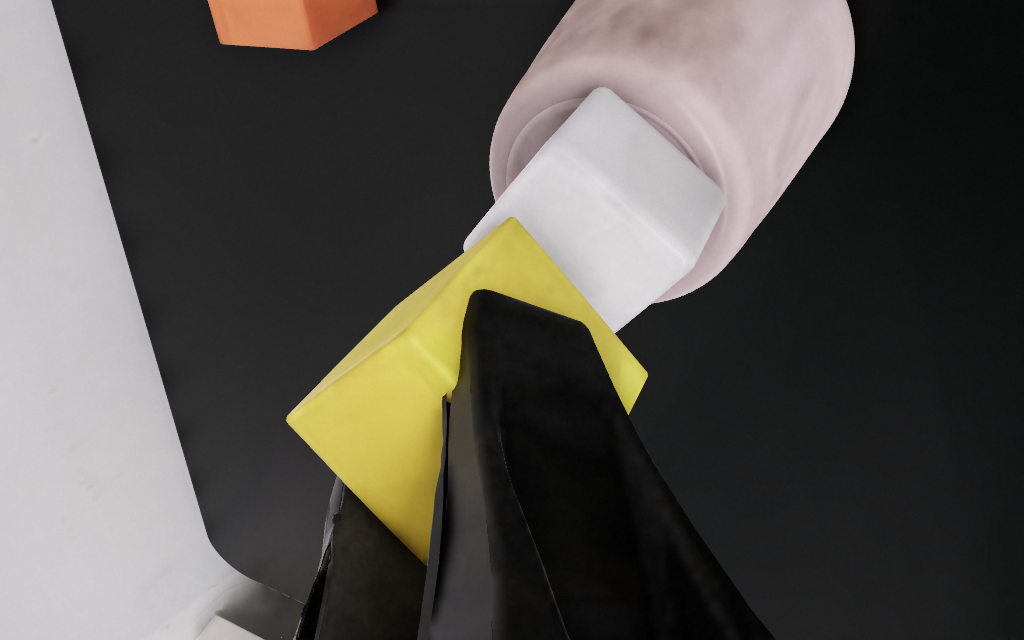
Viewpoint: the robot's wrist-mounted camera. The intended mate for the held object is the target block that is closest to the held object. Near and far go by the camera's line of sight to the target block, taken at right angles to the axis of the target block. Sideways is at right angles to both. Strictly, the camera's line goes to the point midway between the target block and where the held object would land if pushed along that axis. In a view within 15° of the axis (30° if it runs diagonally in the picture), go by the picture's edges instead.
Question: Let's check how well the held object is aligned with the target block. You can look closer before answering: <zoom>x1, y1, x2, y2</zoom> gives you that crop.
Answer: <zoom>310, 60, 840, 590</zoom>
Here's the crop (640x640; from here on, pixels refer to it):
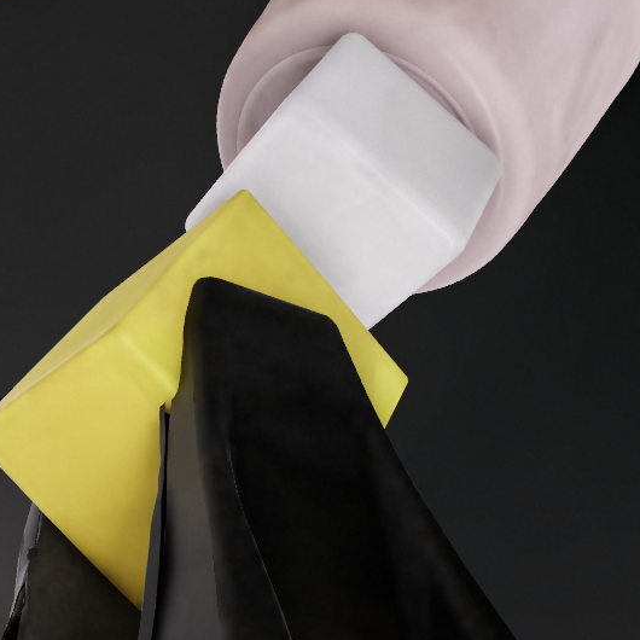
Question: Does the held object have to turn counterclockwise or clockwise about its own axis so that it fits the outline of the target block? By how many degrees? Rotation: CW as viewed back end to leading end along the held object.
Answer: 9° counterclockwise
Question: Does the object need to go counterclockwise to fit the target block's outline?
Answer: Yes
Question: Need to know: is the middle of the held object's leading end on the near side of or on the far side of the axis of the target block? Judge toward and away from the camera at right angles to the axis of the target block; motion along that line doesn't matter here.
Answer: far side
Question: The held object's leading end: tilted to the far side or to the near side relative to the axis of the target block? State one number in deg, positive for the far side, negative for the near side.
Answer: 2
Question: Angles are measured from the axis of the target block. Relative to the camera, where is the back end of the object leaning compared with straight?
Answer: Toward the camera
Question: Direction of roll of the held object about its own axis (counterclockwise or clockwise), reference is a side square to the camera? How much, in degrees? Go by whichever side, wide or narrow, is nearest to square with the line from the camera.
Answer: 16° clockwise
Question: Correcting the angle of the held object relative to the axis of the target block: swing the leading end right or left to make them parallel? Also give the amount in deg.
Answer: 1° left
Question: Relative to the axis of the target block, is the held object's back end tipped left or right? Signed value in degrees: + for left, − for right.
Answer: 1
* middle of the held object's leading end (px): x=250, y=335
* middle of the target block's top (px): x=311, y=242
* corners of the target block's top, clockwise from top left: x=289, y=98, x=463, y=251, x=329, y=364, x=178, y=234
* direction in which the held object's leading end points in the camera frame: [0.41, -0.53, 0.74]
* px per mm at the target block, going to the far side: 5.3
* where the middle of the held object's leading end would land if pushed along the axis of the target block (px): x=289, y=281
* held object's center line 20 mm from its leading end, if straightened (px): x=188, y=425
